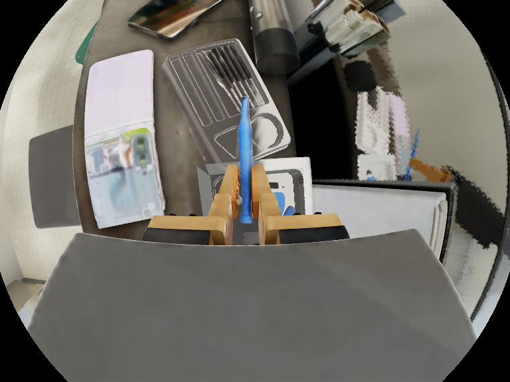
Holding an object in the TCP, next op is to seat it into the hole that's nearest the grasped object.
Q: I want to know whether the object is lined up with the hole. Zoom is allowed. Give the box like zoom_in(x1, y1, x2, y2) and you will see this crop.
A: zoom_in(210, 180, 310, 280)
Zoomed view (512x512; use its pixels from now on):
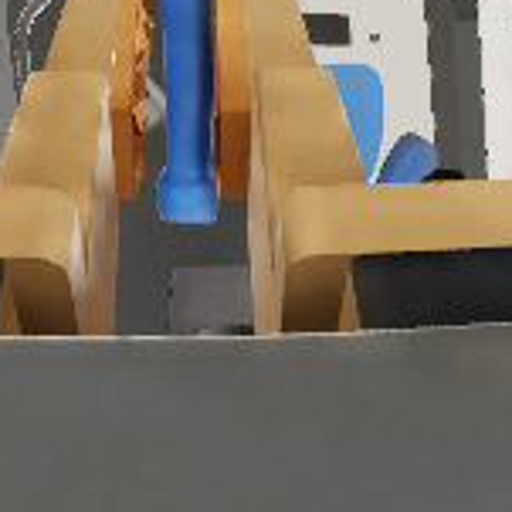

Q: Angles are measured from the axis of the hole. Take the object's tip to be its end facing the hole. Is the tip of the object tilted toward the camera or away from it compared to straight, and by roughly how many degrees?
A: Away from the camera, 9°

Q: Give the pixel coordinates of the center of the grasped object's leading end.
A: [188, 223]

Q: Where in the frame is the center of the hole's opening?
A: [228, 335]

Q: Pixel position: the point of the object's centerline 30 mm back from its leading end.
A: [183, 35]

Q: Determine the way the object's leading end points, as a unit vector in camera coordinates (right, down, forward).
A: [0.00, 0.88, 0.47]

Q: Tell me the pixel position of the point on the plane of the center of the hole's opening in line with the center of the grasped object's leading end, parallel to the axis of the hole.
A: [195, 337]
